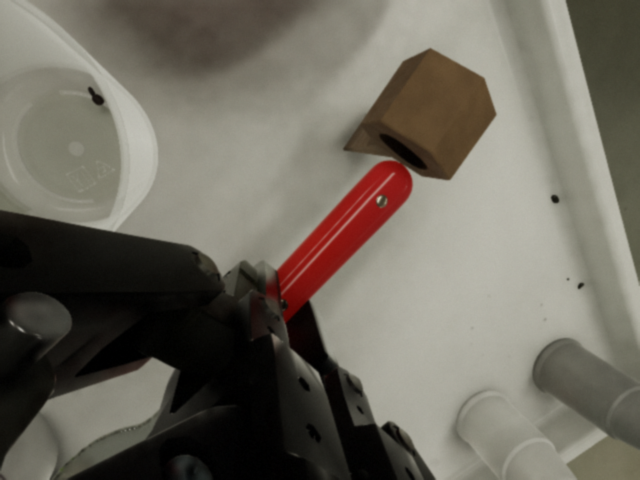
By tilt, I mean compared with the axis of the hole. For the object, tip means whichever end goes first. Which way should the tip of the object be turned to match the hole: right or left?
Left
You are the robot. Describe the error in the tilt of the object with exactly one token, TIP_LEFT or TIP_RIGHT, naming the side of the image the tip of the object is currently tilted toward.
TIP_RIGHT
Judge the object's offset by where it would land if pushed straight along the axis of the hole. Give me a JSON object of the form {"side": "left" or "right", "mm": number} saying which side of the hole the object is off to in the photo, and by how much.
{"side": "right", "mm": 3.8}
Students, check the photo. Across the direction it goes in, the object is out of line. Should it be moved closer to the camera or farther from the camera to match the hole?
Closer
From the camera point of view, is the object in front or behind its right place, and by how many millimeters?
Behind, 4.9 mm
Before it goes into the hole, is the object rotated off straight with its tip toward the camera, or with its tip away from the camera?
It's rotated with its tip away from the camera.
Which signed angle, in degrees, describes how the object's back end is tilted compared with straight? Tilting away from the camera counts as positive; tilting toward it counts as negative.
-11.1°
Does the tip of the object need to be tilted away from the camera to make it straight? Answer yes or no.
no
